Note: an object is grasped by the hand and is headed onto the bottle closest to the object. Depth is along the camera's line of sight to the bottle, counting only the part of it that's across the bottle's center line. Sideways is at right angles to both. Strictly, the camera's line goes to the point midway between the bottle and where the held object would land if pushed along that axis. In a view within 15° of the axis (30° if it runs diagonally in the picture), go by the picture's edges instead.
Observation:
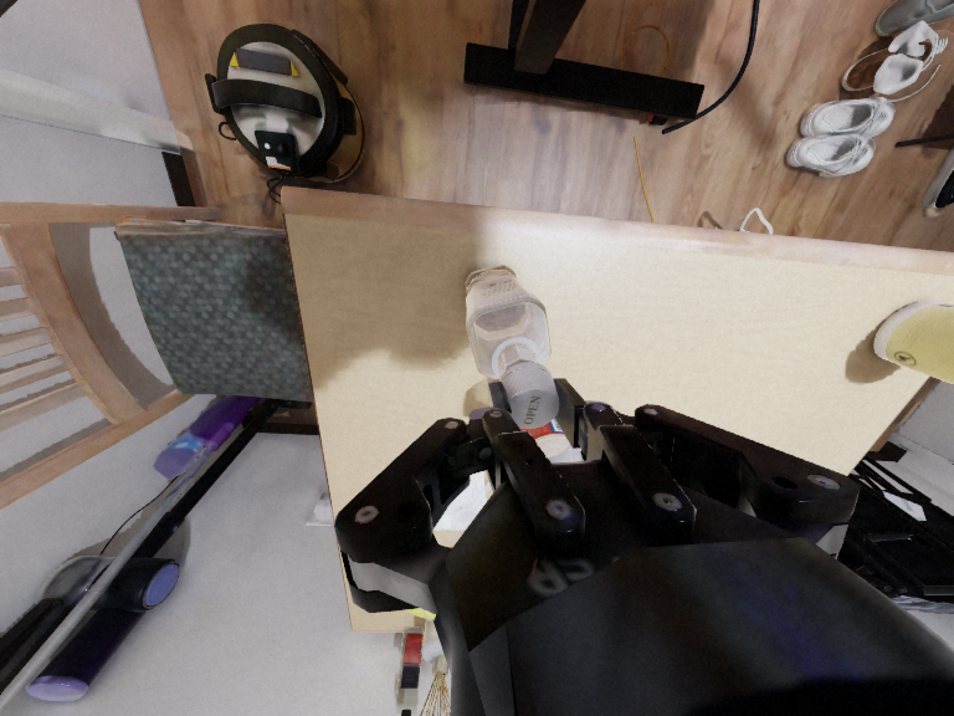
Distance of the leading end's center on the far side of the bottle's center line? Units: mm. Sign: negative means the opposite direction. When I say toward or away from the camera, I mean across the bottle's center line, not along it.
2.7
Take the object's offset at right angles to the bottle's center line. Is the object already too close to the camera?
No
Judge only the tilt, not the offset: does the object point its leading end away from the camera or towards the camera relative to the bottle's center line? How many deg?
10° towards
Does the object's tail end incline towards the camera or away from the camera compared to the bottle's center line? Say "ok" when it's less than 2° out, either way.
Away
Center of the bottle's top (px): (522, 376)
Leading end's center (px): (525, 383)
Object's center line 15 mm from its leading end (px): (530, 402)
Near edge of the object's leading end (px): (517, 363)
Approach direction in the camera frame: [-0.04, -0.43, 0.90]
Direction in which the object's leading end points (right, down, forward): [-0.05, -0.59, 0.81]
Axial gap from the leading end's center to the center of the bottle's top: 4.0 mm
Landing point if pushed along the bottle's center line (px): (523, 380)
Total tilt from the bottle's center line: 11°
